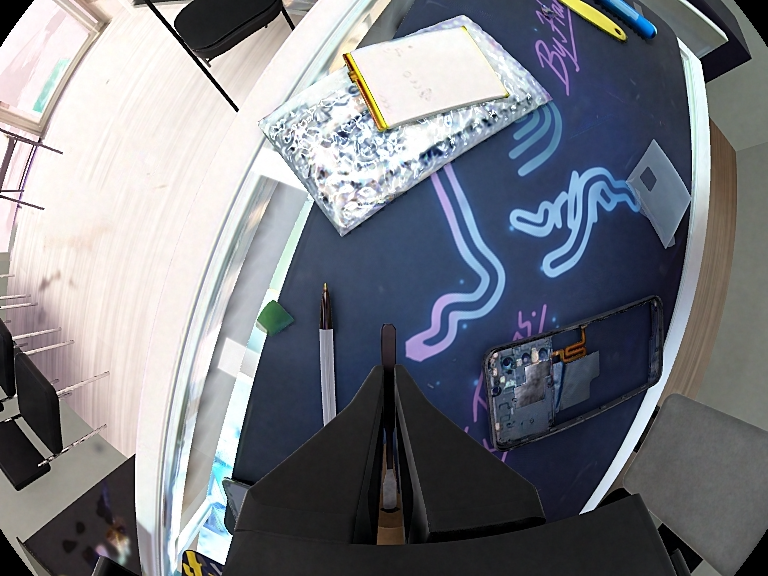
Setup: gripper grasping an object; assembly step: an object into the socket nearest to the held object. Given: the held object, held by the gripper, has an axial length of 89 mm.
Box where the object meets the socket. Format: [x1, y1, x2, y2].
[330, 450, 430, 550]
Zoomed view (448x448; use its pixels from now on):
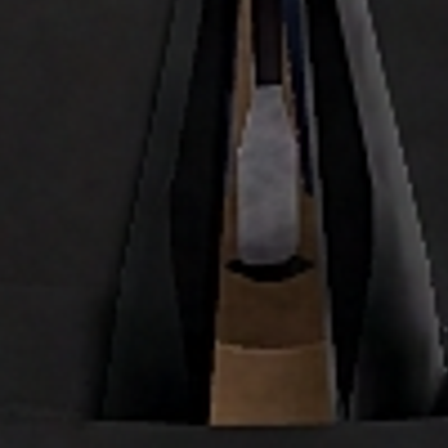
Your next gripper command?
It's lined up and straight, so push it straight in.
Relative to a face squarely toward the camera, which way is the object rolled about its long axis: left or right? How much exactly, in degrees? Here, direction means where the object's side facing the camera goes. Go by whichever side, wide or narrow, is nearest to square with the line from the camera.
Hard to tell from this view: probably between 0° and 29° right. I'd look again from closer, or from another side.
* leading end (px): (268, 263)
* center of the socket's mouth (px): (269, 265)
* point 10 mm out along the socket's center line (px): (269, 198)
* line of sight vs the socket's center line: 47°
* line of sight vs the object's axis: 46°
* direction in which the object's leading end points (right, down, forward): [0.01, 1.00, 0.06]
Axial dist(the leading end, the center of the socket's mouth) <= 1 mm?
yes
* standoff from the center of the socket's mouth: 0.000 m
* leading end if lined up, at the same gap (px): (269, 264)
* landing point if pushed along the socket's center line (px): (268, 264)
